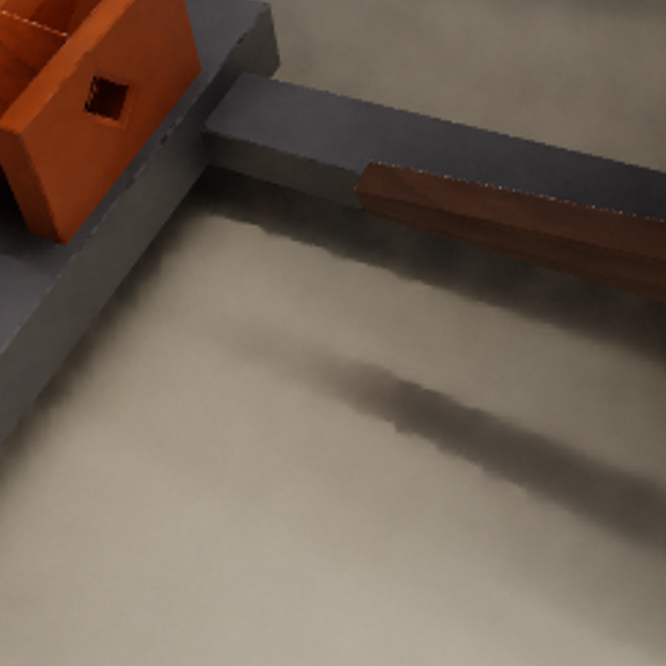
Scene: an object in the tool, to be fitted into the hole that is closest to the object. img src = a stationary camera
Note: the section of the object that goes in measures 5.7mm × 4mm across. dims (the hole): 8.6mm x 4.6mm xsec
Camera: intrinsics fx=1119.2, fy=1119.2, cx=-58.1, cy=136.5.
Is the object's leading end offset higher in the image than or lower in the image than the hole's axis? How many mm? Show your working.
Leading end at (366, 187), hole at (110, 99)
Gap along the axis ≈ 32.0 mm
Pushed straight in, it lands at (108, 112)
Its miss has a component of 13.6 px toward the bottom of the picture
Scale that way ≈ 8.3 px/mm
Offset = 13.6 / 8.3 = 1.6 mm
Final answer: 1.6 mm lower
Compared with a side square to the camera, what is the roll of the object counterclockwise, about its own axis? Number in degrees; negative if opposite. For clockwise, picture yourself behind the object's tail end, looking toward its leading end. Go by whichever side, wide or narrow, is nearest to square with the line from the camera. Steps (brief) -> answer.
Across its leading end, its midline runs from (358, 203) to (374, 171)
Square to the camera, that would run from (361, 206) to (371, 168)
So it's rolled about 27° clockwise
Final answer: -27
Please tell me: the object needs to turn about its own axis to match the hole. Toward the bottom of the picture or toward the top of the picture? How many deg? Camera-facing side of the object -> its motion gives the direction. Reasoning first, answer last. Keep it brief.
Across its leading end, its midline runs from (358, 203) to (374, 171)
Matched to the hole, that would run from (361, 206) to (371, 168)
So it's rolled about 26° toward the top of the picture
Final answer: 26° down
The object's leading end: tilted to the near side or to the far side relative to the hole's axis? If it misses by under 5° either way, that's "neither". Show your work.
If it were straight, the object would be seen about 72° from end-on
It's seen about 65° from end-on
Its tail end leans 72 - 65 = 7° to the near side, so its leading end points to the far side
Final answer: Far side
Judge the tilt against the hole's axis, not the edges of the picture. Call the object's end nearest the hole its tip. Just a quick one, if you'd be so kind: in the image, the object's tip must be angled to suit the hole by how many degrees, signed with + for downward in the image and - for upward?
-2°
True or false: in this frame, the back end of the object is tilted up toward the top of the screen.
True
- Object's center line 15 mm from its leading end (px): (517, 225)
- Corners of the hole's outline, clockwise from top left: (97, 73), (133, 85), (122, 123), (85, 113)
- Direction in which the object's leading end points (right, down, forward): [-0.67, -0.20, 0.71]
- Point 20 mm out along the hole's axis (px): (262, 141)
